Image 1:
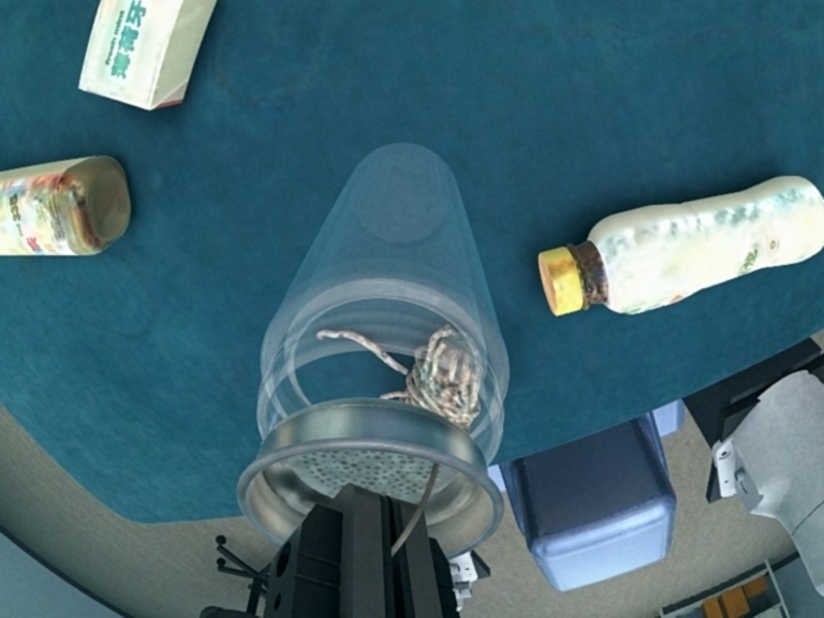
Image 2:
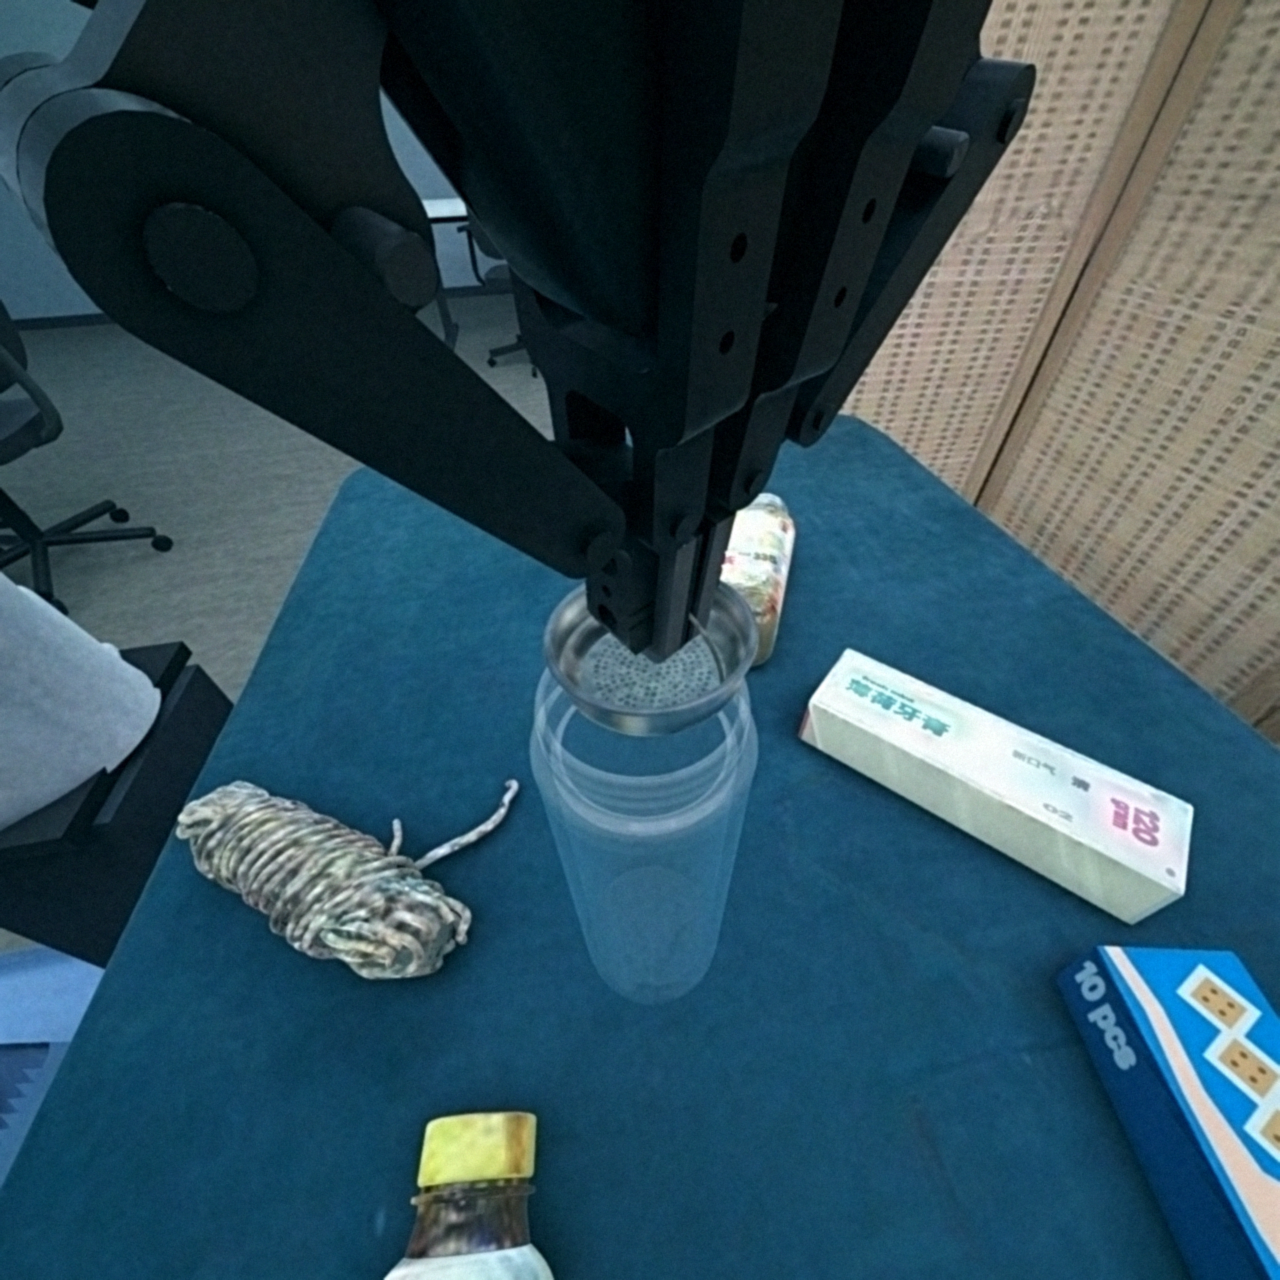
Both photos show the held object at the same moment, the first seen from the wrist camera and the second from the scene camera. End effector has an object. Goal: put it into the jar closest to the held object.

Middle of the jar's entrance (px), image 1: [377, 442]
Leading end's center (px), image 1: [372, 461]
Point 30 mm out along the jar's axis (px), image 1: [367, 559]
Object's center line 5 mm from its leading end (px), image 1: [371, 480]
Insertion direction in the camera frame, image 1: [0.01, -0.53, 0.85]
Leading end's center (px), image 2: [652, 670]
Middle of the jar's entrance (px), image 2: [641, 689]
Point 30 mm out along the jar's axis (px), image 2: [637, 605]
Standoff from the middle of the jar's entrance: 8.2 mm
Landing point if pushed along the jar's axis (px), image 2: [652, 690]
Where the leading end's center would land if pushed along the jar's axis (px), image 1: [375, 433]

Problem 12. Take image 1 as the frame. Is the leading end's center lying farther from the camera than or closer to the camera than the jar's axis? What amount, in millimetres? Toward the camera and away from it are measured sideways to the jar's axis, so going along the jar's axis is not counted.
3.0 mm closer

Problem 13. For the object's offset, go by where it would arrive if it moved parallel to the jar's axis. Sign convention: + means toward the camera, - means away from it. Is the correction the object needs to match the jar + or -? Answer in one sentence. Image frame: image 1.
The correction is -.

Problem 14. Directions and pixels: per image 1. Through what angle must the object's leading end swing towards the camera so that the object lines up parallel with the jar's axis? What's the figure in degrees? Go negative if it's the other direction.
-2

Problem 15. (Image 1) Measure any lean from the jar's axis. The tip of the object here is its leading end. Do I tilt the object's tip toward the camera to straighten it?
No.

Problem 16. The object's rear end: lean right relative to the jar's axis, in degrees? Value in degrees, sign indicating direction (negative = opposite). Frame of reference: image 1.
2

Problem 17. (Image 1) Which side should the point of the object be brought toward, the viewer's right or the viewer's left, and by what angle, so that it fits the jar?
The viewer's right, 2°

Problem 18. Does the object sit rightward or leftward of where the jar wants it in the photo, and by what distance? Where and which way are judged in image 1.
Leftward, 0.7 mm

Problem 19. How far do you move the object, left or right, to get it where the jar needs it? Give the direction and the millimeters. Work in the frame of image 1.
0.7 mm right
